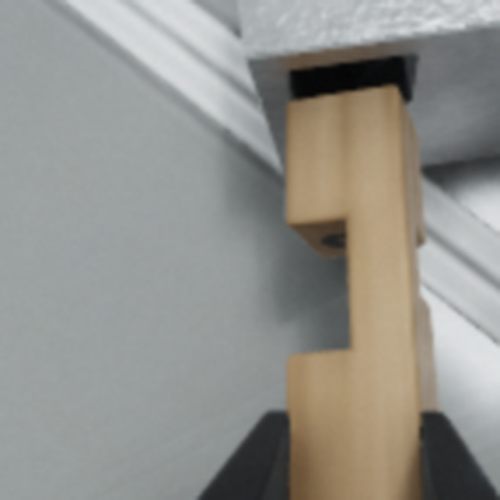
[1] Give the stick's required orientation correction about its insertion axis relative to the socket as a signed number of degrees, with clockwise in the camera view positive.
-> 13°
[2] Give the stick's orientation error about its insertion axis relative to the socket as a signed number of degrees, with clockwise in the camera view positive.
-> -13°
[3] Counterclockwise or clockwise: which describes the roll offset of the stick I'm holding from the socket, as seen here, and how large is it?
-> Counterclockwise, 13°.
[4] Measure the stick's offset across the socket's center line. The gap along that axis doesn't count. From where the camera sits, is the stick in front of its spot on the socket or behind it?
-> behind
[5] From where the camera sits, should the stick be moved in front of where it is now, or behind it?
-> in front
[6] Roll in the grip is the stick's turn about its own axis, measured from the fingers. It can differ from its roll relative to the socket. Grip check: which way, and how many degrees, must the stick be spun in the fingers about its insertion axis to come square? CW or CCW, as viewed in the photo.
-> CW 13°
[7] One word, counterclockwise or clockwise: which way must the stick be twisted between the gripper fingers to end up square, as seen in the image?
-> clockwise
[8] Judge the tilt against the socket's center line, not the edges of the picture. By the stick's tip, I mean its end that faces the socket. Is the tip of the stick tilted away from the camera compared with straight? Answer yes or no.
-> yes
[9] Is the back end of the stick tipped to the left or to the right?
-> left
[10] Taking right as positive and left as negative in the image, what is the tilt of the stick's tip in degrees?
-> 6°
